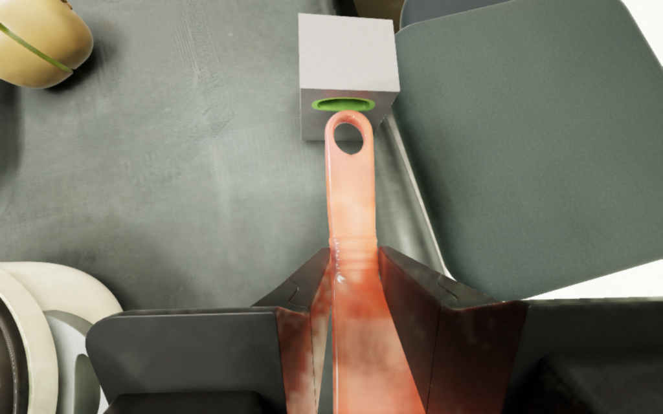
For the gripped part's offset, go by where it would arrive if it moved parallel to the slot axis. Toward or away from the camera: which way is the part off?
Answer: Away from the camera

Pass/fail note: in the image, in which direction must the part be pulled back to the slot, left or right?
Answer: Left

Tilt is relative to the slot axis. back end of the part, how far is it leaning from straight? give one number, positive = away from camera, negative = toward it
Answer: -2.1°

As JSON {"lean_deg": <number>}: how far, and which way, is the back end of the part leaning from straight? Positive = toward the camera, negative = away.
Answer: {"lean_deg": 2.1}
